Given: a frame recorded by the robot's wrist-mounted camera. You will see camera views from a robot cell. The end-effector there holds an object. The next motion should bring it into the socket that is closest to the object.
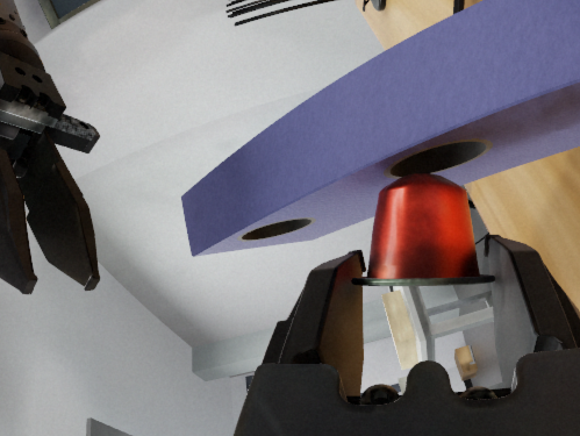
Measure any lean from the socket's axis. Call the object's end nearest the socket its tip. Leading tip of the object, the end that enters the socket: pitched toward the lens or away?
Away

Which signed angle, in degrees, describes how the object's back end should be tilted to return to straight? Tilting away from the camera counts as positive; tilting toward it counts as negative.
+2°

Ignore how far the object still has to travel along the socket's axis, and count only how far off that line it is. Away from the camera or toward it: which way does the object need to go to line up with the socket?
away

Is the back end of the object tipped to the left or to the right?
left

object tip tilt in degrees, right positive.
14

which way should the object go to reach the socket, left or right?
right
